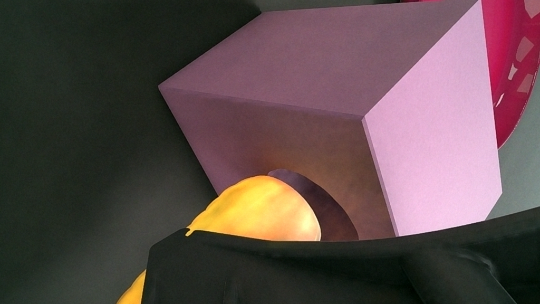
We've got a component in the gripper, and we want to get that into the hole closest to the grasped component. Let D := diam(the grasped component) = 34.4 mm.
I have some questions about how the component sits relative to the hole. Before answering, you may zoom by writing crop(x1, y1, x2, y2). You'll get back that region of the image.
crop(190, 34, 460, 304)
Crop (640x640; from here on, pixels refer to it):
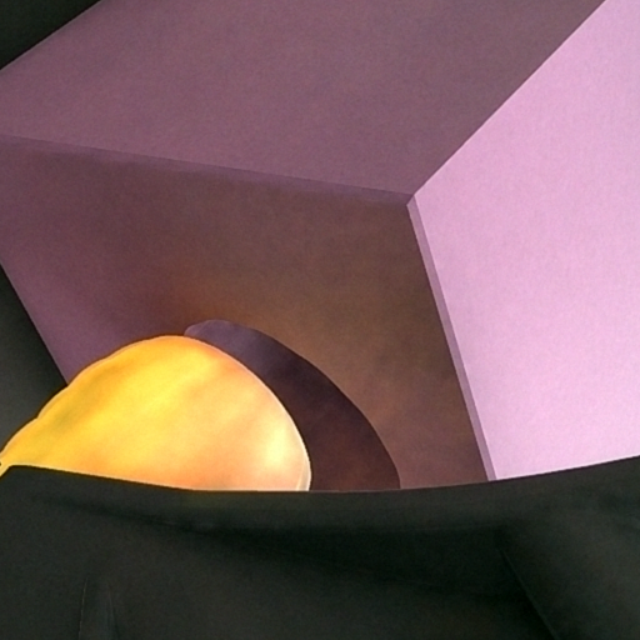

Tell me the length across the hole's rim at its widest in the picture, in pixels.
281 px

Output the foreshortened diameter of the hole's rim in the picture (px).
121 px

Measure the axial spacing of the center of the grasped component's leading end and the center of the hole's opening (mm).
2.0 mm

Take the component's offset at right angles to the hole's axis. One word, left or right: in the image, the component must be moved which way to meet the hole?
right

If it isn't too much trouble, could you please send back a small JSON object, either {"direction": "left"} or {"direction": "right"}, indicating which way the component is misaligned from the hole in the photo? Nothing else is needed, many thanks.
{"direction": "left"}

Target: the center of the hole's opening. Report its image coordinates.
[284, 428]

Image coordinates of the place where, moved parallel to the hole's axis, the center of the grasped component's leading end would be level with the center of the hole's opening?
[266, 374]

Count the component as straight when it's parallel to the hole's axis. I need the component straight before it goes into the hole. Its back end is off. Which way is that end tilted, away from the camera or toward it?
Away from the camera.

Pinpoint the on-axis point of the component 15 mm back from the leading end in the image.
[175, 467]

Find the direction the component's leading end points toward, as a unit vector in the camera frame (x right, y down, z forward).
[0.69, -0.67, 0.26]

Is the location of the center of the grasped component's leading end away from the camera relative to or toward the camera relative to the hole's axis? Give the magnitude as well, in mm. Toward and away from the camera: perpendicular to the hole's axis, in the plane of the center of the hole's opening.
Toward, 8.2 mm

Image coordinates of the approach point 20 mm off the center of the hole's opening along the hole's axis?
[187, 533]

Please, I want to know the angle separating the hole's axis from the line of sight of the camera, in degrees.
64°
